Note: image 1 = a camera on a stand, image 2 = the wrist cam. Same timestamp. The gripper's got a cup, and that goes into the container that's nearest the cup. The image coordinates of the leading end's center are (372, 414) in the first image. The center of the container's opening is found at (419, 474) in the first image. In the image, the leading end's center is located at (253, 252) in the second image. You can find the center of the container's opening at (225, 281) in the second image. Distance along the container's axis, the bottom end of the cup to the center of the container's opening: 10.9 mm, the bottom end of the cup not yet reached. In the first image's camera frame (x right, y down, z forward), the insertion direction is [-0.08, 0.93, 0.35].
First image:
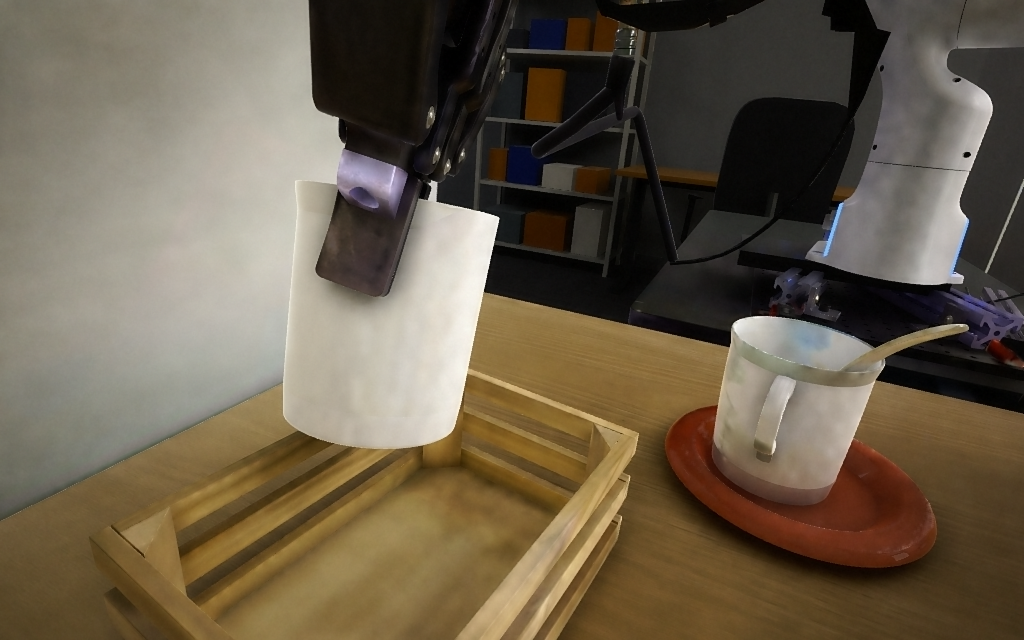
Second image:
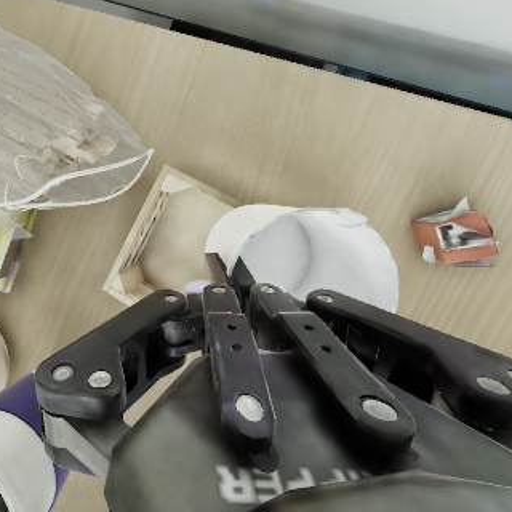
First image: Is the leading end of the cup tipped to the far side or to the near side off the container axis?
near side

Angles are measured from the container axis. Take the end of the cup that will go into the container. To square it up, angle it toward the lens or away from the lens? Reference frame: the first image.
Away from the lens

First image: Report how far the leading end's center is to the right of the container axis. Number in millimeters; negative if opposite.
-17.3

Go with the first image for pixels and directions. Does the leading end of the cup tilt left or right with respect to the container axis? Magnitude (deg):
left, 8°

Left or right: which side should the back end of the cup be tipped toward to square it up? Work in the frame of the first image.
Left

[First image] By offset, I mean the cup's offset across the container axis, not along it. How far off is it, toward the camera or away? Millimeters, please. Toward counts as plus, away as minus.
-24.0 mm

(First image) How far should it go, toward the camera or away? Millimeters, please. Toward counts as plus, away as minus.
+24.0 mm
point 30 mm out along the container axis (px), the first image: (421, 401)
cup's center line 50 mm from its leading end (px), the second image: (281, 272)
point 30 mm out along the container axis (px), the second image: (224, 291)
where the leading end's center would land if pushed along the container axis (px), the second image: (252, 250)
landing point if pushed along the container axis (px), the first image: (373, 438)

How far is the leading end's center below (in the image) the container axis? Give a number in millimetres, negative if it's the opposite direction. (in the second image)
-23.3

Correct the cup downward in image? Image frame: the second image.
Yes
